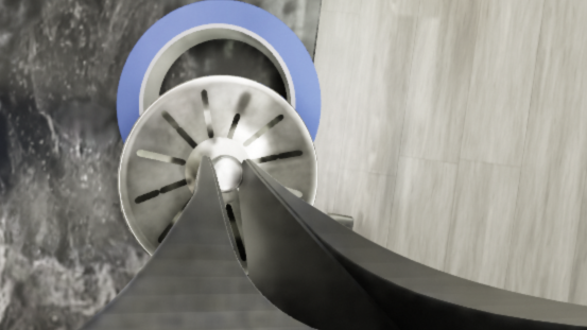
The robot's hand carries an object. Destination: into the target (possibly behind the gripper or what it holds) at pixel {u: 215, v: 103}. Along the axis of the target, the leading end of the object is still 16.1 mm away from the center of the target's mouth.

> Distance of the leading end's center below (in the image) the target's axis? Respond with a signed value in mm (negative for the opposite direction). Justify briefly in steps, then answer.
Leading end at [218, 170], target at [215, 103]
Gap along the axis ≈ 16.1 mm
Pushed straight in, it lands at [223, 164]
Its miss has a component of 60.7 px toward the bottom of the picture
Scale that way ≈ 1.96 px/mm
Offset = 60.7 / 1.96 = 31.0 mm
=> 31.0
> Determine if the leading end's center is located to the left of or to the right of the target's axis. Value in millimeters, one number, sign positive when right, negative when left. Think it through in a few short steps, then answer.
Leading end at [218, 170], target at [215, 103]
Gap along the axis ≈ 16.1 mm
Pushed straight in, it lands at [223, 164]
Its miss has a component of 8.1 px right
Scale that way ≈ 1.94 px/mm
Offset = 8.1 / 1.94 = 4.2 mm
=> 4.2
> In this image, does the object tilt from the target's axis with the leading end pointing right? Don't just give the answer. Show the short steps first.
Leading end at [218, 170]
10 mm back along its center line: [222, 173]
If it were straight, that would be at [214, 174]
The difference has a component of 7.3 px right
At about 2.32 px/mm, that's 7.3 / 2.32 = 3.1 mm
Its tail end leans asin(3.1 / 10) = 18° that way, so its leading end points left
=> no
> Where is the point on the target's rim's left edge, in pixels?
[142, 103]
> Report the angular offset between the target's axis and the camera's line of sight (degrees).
10°
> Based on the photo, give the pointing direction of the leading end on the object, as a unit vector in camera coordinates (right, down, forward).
[-0.21, 0.05, 0.98]
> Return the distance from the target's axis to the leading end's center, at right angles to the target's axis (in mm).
31.3 mm
